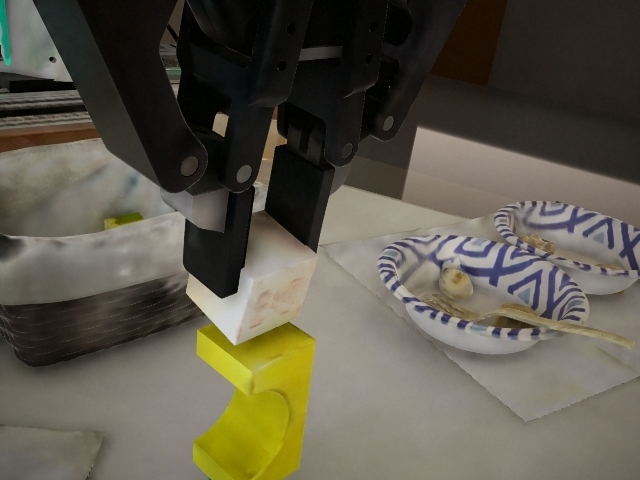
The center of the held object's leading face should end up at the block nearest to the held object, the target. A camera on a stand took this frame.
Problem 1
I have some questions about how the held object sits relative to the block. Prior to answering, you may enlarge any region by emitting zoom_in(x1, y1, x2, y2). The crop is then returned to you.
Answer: zoom_in(100, 170, 370, 440)
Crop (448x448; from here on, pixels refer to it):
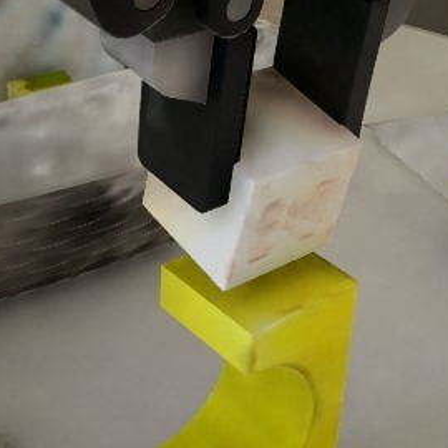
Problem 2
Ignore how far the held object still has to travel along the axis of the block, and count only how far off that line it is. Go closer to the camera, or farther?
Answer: Closer.
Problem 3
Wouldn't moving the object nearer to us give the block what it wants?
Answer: Yes
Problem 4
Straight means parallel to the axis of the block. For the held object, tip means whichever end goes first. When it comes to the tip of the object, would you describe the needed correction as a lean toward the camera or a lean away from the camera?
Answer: Toward
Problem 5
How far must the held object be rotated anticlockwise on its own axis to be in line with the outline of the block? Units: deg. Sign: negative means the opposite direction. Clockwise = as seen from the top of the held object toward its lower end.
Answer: 0
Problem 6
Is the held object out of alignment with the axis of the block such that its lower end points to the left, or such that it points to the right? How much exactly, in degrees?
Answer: Left, 9°
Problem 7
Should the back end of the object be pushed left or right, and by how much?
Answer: Left, 9°
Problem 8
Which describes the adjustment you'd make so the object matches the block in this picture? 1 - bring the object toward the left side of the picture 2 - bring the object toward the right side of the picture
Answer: 2
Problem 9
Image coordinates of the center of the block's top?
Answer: [260, 272]
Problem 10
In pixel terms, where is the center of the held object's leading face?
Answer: [235, 225]
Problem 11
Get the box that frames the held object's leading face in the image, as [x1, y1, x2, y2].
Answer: [140, 166, 329, 293]
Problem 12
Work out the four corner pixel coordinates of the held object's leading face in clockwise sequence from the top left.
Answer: [140, 204], [246, 166], [329, 246], [223, 293]
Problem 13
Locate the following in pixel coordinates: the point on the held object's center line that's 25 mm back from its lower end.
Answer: [261, 132]
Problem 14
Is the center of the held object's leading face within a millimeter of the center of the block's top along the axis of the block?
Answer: No
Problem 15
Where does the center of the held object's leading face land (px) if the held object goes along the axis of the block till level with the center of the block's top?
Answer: [233, 256]
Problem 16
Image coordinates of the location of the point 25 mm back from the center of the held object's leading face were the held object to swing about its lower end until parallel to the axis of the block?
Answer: [243, 118]
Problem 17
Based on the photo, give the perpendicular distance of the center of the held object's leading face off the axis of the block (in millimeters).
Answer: 8 mm
